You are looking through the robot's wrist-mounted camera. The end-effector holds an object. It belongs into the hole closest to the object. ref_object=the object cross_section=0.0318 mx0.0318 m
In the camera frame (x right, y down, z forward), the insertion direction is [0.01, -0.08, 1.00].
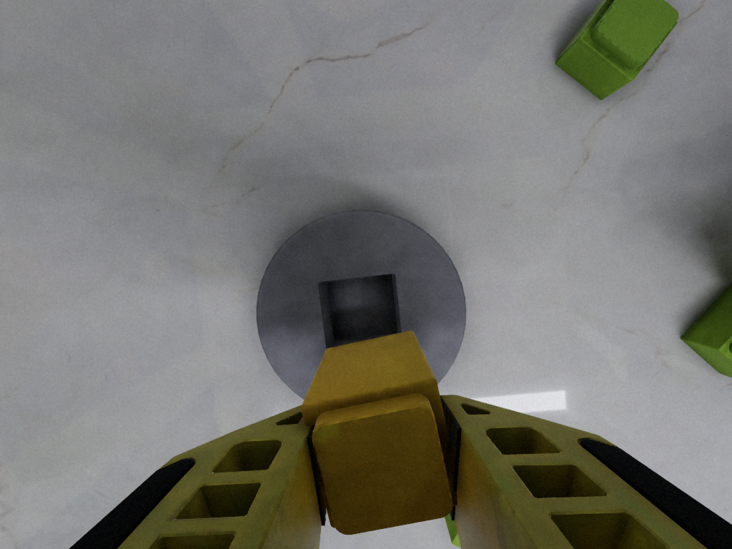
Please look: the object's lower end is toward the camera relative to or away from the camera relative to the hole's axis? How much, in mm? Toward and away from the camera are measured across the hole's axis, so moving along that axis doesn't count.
Away, 18.2 mm
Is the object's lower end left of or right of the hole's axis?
Right
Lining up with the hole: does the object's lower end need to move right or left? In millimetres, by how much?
Left, 6.9 mm
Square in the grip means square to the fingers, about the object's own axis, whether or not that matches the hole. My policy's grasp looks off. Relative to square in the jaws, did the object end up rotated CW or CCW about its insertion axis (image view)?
CCW
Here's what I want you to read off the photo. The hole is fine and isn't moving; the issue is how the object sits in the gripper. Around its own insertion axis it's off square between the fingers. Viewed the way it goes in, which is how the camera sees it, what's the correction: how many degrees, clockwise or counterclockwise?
10 degrees clockwise
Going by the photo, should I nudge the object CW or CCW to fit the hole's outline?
Nudge it 6° CW.
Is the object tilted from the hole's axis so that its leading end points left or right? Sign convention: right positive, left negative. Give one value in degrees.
+1
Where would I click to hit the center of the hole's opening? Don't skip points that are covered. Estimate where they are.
[360, 316]
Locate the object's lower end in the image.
[378, 381]
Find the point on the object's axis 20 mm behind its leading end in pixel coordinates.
[380, 412]
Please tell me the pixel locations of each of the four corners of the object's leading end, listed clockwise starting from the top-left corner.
[324, 348], [413, 329], [431, 414], [345, 431]
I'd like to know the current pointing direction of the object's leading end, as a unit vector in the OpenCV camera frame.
[0.02, -0.10, 0.99]
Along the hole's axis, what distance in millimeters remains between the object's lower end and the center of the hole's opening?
Hard to tell when looking along the axis: roughly 20 to 34 mm. A look from the side would help.
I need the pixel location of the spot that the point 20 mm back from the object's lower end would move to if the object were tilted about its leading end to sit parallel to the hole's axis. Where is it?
[380, 411]
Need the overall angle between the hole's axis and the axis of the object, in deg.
1°
